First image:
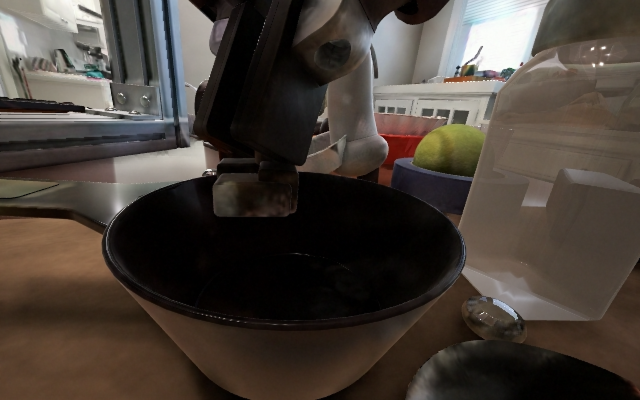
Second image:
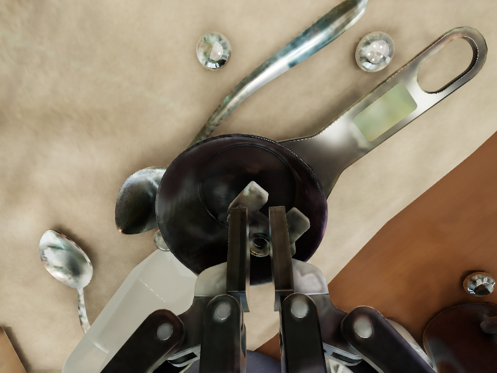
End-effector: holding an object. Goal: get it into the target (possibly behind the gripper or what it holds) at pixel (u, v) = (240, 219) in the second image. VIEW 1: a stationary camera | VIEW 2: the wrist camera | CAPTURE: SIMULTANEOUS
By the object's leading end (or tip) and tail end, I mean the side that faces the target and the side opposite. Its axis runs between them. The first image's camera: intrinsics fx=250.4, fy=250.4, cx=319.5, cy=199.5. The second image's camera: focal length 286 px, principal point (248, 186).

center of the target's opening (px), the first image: (297, 205)
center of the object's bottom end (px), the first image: (254, 193)
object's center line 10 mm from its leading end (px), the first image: (254, 162)
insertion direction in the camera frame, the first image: [-0.08, 0.94, 0.34]
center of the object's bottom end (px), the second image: (270, 215)
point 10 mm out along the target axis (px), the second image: (237, 229)
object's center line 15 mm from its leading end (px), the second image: (269, 230)
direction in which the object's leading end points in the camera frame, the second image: [0.11, -0.40, 0.91]
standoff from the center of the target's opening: 1 mm
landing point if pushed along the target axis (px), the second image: (270, 214)
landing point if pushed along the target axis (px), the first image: (254, 194)
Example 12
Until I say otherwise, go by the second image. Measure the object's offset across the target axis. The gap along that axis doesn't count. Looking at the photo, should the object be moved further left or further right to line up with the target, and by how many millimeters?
Further left, 15 mm
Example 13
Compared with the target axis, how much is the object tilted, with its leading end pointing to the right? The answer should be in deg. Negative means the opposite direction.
+0.6
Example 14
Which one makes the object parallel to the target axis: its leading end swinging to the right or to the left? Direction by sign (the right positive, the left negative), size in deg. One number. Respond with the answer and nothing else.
-0.6
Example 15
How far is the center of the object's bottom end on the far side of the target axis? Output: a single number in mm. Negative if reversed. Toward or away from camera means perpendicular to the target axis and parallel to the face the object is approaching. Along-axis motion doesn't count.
-6
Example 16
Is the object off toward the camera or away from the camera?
toward the camera
